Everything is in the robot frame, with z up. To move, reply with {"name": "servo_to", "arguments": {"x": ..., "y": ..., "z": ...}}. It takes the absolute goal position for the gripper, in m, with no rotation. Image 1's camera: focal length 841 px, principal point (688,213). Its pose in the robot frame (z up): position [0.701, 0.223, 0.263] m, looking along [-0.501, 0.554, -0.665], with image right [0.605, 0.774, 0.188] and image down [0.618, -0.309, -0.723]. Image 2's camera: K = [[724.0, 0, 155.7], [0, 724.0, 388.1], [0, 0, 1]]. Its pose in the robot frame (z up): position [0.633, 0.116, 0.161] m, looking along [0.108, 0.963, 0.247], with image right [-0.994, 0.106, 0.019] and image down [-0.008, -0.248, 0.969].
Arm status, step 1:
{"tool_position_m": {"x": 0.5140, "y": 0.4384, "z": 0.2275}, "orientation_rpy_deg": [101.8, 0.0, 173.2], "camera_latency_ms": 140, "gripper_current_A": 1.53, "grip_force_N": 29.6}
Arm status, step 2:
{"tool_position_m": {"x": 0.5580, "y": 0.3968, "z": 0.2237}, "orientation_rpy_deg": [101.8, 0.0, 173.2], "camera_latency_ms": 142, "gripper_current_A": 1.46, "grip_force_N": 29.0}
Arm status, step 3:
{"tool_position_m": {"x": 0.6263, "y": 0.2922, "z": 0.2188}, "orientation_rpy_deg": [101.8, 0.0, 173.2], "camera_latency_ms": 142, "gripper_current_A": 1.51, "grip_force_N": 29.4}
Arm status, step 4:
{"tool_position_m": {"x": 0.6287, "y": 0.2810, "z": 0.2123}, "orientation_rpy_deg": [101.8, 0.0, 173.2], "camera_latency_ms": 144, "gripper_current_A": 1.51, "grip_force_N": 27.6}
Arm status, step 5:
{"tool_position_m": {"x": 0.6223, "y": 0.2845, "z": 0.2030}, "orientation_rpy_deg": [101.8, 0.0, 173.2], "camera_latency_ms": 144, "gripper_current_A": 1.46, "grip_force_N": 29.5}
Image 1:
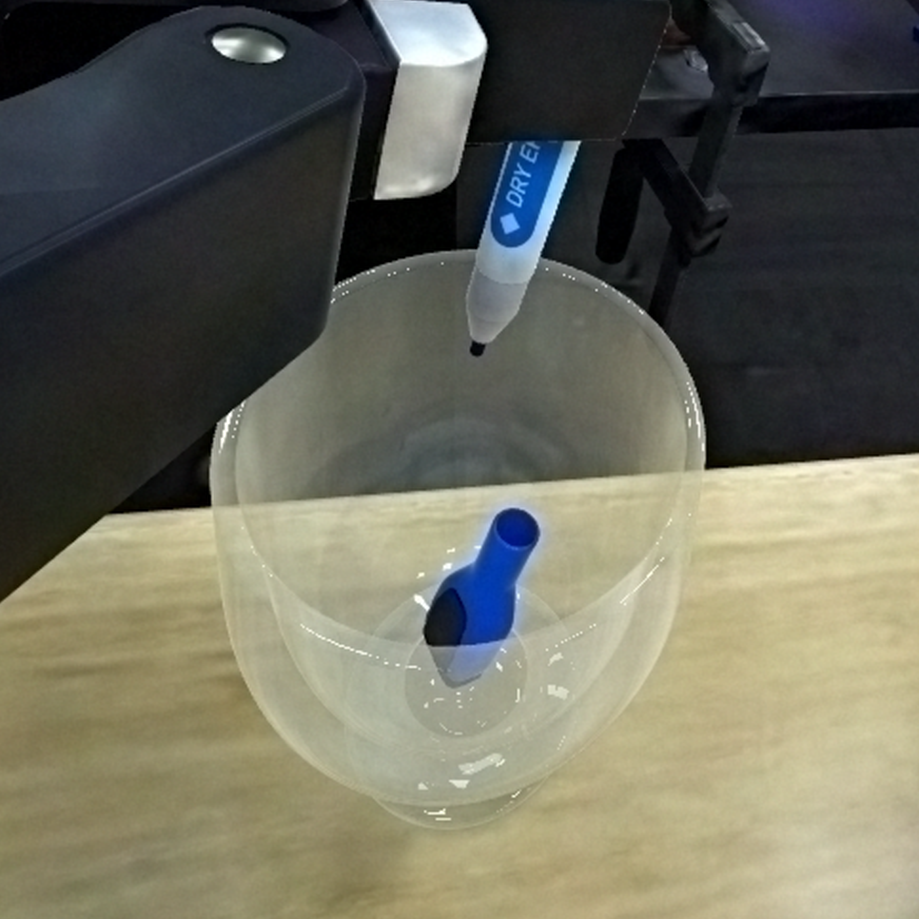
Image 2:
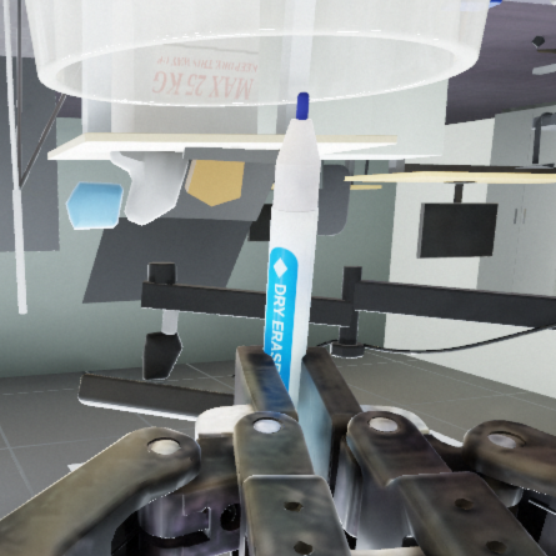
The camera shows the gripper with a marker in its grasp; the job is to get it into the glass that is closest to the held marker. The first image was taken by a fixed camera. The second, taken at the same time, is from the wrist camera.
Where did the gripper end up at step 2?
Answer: {"x": 0.5580, "y": 0.3968, "z": 0.2237}
